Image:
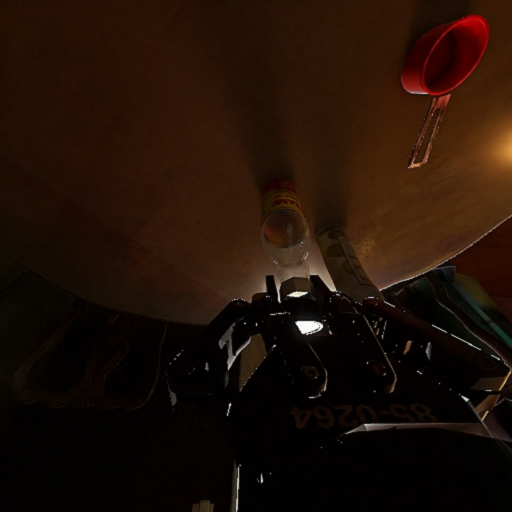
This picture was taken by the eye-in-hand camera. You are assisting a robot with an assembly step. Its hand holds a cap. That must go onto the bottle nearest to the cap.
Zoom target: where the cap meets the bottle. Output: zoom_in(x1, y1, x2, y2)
zoom_in(250, 270, 350, 370)
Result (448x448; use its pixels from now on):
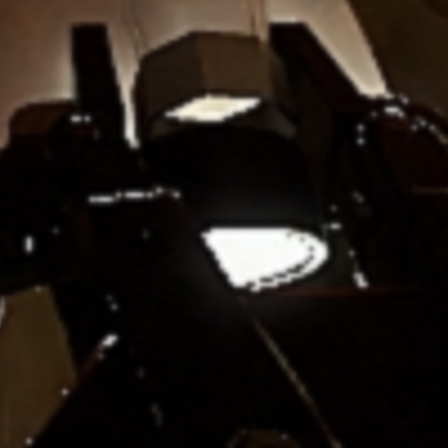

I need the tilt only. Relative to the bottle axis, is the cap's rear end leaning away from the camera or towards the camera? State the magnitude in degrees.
9° away

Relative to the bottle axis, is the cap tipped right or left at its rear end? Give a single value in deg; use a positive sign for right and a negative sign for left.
0
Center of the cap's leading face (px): (203, 167)
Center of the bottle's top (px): (219, 140)
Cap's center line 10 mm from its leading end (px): (213, 222)
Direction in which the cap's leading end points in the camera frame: [-0.03, -0.78, 0.63]
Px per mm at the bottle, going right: 5.6
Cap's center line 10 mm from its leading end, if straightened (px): (211, 219)
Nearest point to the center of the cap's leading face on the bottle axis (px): (223, 163)
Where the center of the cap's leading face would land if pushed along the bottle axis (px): (199, 143)
